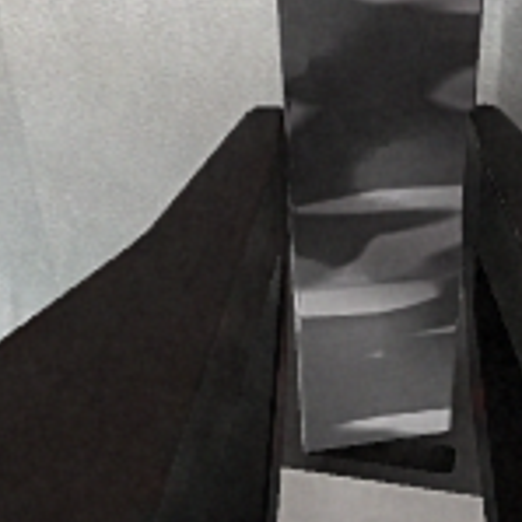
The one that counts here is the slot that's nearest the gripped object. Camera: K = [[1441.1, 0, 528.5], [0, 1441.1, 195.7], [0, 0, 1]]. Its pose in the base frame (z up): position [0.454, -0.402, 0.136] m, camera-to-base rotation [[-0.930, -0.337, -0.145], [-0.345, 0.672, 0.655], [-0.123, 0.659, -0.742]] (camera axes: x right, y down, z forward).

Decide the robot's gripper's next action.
Tilt the gripped object's rear end 9° farther from the camera, pivoting on its leading end. Twist it 20° clockwise, as seen from its rear end. Move the gripped object 1.7 mm closer to the camera. Then slide it straight in.

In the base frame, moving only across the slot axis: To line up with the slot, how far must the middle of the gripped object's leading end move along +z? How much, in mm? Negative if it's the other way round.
+1.6

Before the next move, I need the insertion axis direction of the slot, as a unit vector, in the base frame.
[-0.27, 0.96, 0.00]

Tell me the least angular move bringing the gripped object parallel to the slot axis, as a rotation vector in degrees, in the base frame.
[9, 2, 1]

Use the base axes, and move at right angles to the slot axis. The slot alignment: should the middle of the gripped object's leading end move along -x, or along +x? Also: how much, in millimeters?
-x, 0.7 mm

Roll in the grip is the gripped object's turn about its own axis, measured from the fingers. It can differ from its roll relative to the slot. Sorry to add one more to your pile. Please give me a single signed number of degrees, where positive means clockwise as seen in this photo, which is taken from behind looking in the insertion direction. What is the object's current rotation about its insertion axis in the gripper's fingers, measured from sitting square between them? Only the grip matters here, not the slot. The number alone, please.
-7

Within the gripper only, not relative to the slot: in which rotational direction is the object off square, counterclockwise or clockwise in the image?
Counterclockwise
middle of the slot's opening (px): (379, 449)
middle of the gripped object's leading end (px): (376, 431)
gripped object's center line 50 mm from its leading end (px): (379, 172)
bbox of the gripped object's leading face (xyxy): [301, 408, 451, 454]
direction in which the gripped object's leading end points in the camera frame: [-0.09, 0.62, 0.78]
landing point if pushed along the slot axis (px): (376, 439)
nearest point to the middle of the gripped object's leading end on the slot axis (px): (379, 442)
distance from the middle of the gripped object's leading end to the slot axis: 1.7 mm
